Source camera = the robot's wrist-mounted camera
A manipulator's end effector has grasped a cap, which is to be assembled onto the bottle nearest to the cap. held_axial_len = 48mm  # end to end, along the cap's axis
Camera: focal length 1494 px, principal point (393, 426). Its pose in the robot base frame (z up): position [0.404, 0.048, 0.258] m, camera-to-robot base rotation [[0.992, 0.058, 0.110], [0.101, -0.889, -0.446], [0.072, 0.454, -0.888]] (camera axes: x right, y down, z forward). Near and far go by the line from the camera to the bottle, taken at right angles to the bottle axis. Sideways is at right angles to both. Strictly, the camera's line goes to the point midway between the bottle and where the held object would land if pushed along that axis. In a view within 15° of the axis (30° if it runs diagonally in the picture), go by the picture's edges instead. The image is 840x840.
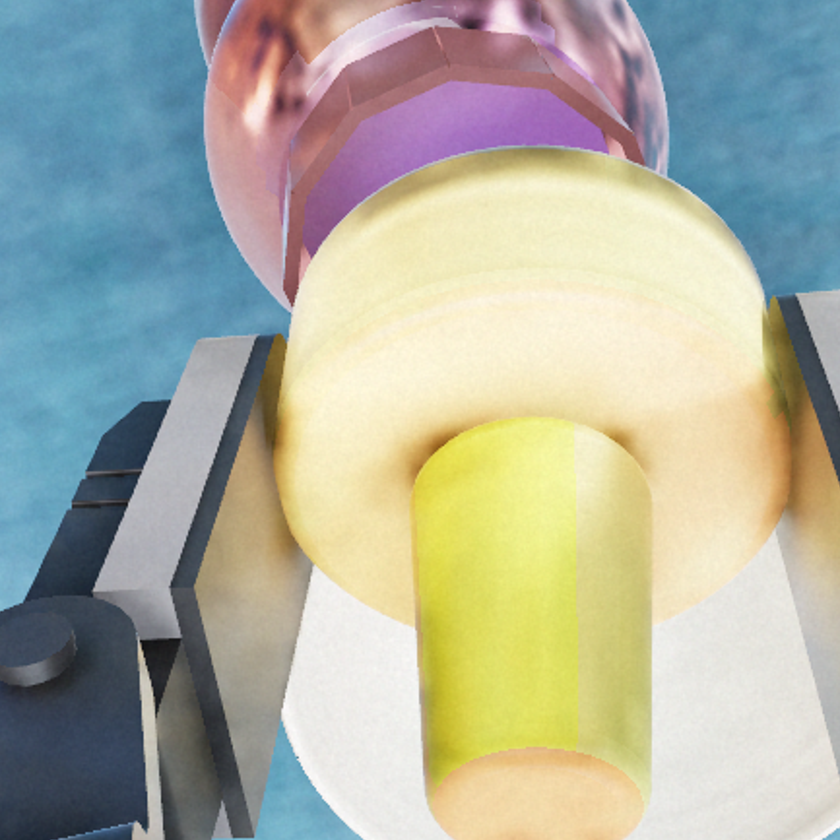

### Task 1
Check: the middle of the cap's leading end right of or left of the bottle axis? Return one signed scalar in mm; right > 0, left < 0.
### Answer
+2
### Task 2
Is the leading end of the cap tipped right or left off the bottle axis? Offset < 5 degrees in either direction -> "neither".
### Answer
Right
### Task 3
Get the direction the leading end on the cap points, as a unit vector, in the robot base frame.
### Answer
[0.09, 0.29, -0.95]
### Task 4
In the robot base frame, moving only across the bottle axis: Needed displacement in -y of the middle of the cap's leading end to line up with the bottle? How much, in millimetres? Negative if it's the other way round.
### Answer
-4
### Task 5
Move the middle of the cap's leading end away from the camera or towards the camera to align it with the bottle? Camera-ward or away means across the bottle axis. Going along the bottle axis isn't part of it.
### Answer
Towards
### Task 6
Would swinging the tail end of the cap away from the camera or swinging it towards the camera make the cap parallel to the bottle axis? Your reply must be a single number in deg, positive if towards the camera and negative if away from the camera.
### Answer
+13
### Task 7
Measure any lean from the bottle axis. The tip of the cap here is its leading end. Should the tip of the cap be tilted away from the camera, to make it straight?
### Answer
Yes
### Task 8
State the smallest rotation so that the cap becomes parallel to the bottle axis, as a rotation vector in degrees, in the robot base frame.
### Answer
[-17, 5, 0]
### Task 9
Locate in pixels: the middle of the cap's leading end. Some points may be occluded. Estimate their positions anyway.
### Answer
(526, 336)
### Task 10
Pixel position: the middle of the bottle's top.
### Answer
(475, 256)
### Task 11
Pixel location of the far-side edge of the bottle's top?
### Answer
(533, 415)
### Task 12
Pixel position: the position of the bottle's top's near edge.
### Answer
(409, 77)
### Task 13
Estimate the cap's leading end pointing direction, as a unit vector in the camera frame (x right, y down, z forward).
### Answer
[0.05, -0.68, 0.73]
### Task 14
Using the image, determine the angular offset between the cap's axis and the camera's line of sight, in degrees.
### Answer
40 degrees
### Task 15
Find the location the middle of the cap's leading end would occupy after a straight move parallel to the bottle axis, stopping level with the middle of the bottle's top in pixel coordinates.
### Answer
(512, 301)
